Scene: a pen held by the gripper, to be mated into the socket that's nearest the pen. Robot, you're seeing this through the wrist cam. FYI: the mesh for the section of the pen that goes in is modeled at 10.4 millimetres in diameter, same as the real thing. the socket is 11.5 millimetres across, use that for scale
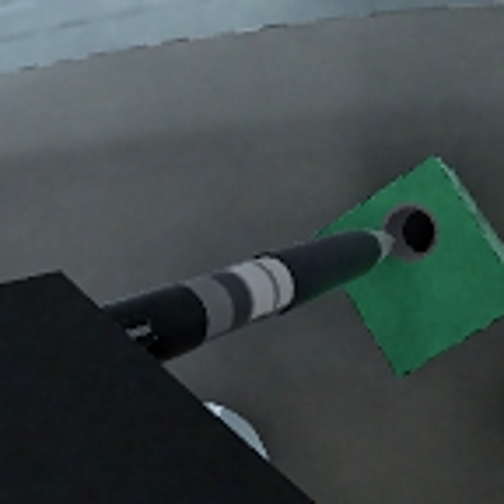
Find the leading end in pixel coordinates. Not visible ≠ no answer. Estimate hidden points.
(389, 240)

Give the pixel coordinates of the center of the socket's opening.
(409, 232)

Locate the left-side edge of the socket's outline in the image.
(384, 232)

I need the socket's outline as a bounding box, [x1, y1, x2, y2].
[384, 206, 434, 257]

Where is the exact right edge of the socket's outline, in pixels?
(434, 232)

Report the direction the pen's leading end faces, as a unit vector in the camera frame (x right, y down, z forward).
[0.59, -0.18, 0.79]

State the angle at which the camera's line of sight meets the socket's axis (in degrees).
7

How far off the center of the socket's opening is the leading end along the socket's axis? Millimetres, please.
Unclear when looking along the axis: probably 0 to 12 mm. A side view would help.

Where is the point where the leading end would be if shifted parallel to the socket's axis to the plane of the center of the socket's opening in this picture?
(390, 239)

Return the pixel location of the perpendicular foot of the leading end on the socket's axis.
(408, 232)

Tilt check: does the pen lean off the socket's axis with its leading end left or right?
Right

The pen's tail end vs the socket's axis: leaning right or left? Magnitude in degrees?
14 degrees left

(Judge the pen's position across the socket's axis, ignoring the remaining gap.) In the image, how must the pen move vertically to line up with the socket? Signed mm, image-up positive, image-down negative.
+2 mm

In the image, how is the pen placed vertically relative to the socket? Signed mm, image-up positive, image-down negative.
-2 mm

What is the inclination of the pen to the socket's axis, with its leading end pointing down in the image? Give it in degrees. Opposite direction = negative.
-7

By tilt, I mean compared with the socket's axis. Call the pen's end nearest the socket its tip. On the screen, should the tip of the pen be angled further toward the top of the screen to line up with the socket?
No
